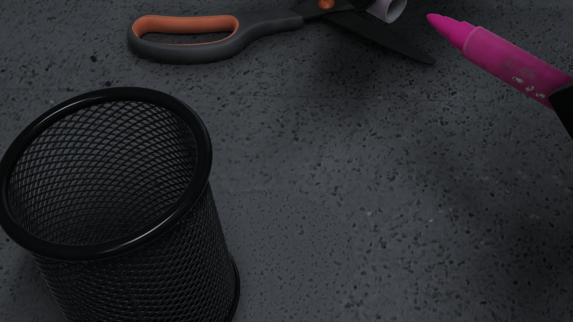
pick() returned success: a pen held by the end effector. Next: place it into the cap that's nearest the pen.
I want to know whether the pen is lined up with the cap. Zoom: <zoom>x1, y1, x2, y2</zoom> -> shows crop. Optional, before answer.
<zoom>360, 0, 500, 140</zoom>
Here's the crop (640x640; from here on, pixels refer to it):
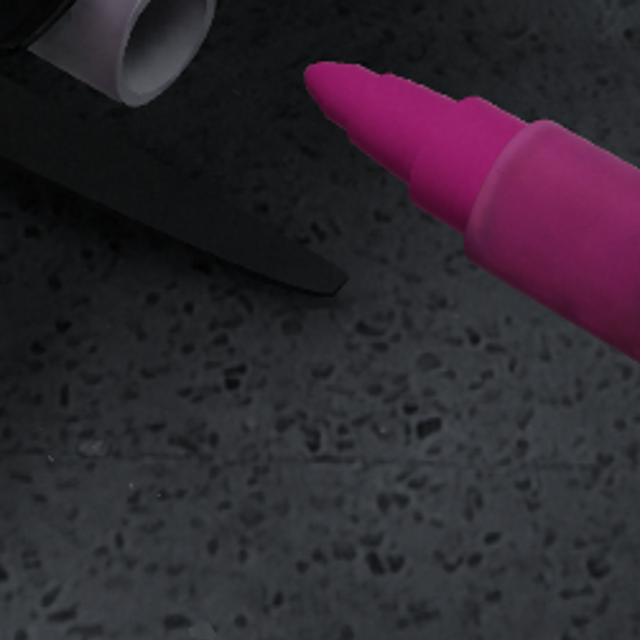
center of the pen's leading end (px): (307, 71)
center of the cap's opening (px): (164, 35)
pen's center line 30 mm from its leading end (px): (557, 215)
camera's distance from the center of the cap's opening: 44.1 cm
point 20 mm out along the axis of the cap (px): (321, 123)
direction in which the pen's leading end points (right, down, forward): [-0.70, -0.52, 0.50]
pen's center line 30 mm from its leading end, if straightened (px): (558, 211)
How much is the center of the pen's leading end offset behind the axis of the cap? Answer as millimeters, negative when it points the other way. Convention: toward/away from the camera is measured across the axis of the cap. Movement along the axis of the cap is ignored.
-3.7
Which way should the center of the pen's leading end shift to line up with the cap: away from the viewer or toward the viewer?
away
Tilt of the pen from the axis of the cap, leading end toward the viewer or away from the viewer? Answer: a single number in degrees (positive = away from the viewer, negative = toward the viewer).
-1
